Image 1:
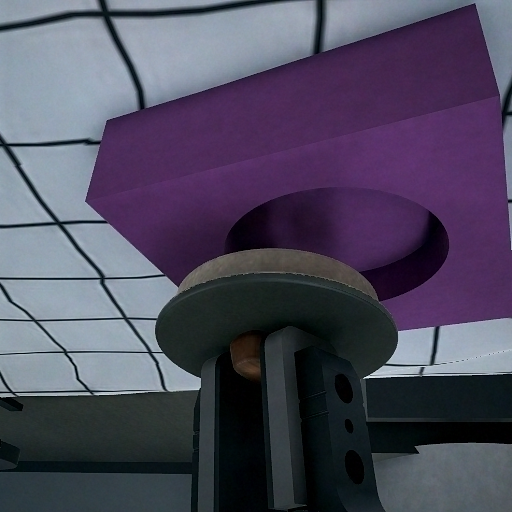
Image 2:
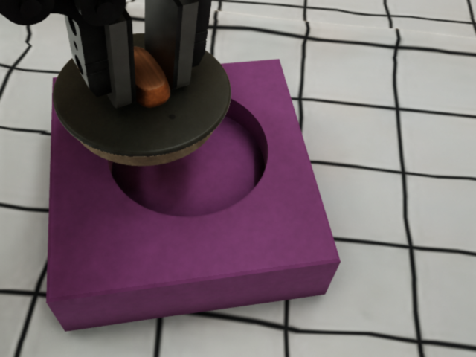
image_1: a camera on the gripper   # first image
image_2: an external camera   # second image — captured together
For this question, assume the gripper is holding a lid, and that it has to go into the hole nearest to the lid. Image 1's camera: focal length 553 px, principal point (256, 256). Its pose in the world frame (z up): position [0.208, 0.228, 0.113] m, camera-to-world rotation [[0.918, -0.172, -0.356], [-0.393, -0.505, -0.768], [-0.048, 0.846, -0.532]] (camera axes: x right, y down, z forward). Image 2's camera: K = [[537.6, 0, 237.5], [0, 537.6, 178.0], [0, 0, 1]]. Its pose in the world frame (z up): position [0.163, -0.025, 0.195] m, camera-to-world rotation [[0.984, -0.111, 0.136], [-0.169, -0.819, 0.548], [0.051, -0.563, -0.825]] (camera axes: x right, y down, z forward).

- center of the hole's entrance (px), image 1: (333, 257)
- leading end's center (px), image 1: (276, 306)
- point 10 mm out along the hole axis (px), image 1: (334, 288)
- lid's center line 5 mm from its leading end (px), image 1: (275, 323)
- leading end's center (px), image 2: (145, 111)
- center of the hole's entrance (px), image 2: (188, 147)
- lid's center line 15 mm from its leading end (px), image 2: (142, 79)
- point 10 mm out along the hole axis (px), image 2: (187, 130)
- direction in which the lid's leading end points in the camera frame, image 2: [-0.07, 0.62, 0.78]
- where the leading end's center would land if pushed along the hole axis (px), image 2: (149, 139)
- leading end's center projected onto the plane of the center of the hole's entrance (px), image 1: (277, 255)

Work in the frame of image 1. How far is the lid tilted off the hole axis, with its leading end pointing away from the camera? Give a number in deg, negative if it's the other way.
4

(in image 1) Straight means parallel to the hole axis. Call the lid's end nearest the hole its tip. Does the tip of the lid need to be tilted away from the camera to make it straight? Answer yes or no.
no

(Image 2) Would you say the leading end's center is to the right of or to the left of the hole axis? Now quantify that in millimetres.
14.5 mm left

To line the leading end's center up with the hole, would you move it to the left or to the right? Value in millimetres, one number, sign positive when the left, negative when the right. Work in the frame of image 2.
-14.5
